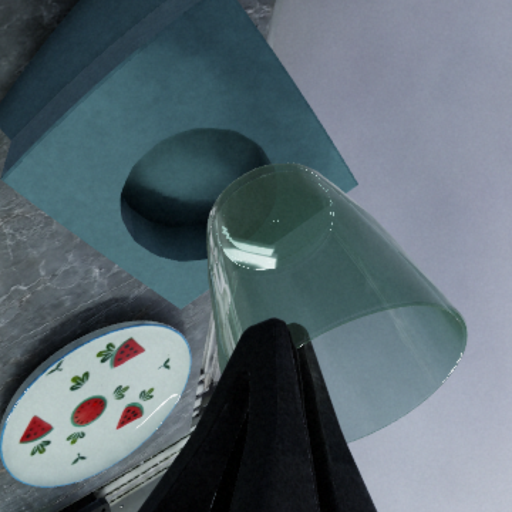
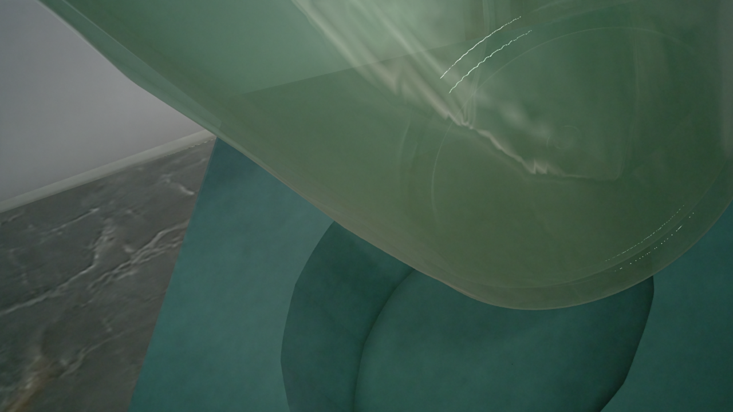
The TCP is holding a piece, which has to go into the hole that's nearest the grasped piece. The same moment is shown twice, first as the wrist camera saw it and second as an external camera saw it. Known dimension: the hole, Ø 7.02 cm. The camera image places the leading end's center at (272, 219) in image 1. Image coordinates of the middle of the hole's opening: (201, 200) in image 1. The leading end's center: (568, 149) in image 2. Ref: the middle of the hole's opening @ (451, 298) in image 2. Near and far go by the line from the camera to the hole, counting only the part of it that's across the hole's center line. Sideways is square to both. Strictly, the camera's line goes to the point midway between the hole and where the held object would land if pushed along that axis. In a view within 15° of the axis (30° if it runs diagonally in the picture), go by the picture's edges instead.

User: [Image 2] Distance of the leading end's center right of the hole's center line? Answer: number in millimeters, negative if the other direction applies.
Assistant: 30.8
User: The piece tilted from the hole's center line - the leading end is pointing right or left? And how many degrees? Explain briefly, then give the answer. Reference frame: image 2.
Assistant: Leading end at (568, 149)
30 mm back along its center line: (492, 32)
If it were straight, that would be at (495, 29)
The difference has a component of 4.3 px left
At about 7.14 px/mm, that's 4.3 / 7.14 = 0.6 mm
Its back end leans asin(0.6 / 30) = 1° that way, so its leading end points right
Answer: 1 degree right
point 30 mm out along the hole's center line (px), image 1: (216, 243)
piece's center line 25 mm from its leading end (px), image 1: (290, 255)
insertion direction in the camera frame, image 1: [-0.29, -0.69, 0.66]
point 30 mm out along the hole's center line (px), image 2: (365, 206)
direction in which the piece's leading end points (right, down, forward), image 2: [0.51, 0.52, 0.69]
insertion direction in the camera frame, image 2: [0.49, 0.53, 0.69]
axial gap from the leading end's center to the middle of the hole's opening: 10.8 mm
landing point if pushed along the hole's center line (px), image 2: (590, 185)
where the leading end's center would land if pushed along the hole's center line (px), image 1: (265, 205)
